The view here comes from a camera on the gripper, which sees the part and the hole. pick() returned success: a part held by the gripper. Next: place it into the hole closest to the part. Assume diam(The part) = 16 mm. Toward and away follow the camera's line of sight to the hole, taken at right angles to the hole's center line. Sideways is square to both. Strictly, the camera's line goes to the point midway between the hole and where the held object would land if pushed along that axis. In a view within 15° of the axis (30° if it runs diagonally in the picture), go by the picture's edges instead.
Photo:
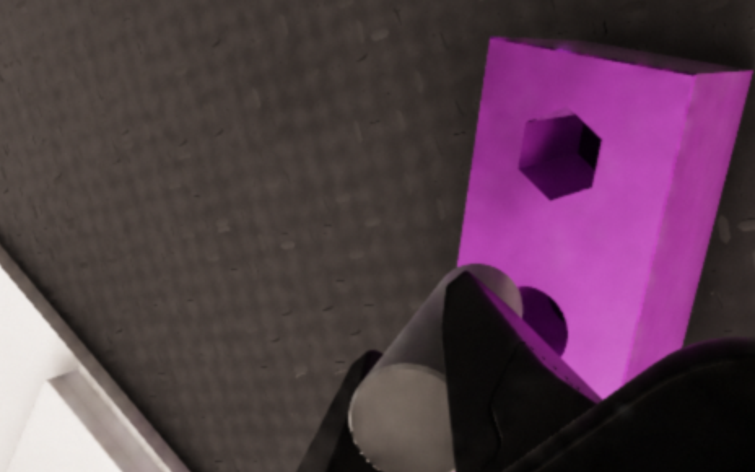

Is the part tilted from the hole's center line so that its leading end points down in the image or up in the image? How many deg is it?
12° up

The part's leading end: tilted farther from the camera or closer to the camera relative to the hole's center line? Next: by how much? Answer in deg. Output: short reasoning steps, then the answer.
Leading end at [478, 306]
30 mm back along its center line: [443, 368]
If it were straight, that would be at [379, 358]
The difference has a component of 42.2 px closer to the camera
At about 5.35 px/mm, that's 42.2 / 5.35 = 7.9 mm
Its rear end leans asin(7.9 / 30) = 15° that way, so its leading end points farther from the camera
Final answer: 15° farther

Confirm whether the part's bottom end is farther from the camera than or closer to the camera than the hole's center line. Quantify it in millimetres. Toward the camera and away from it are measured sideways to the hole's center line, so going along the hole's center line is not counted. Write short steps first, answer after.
Leading end at [478, 306], hole at [526, 329]
Gap along the axis ≈ 17.6 mm
Pushed straight in, it lands at [521, 283]
Its miss has a component of 18.6 px closer to the camera
Scale that way ≈ 4.38 px/mm
Offset = 18.6 / 4.38 = 4.2 mm
Final answer: 4.2 mm closer

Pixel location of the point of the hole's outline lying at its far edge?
[494, 347]

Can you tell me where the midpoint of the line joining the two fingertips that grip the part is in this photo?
[429, 341]

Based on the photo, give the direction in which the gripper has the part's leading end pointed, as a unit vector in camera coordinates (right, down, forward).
[0.18, -0.29, 0.94]

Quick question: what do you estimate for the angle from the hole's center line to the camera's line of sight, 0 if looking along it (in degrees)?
31

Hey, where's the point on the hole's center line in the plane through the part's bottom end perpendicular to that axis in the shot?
[484, 356]
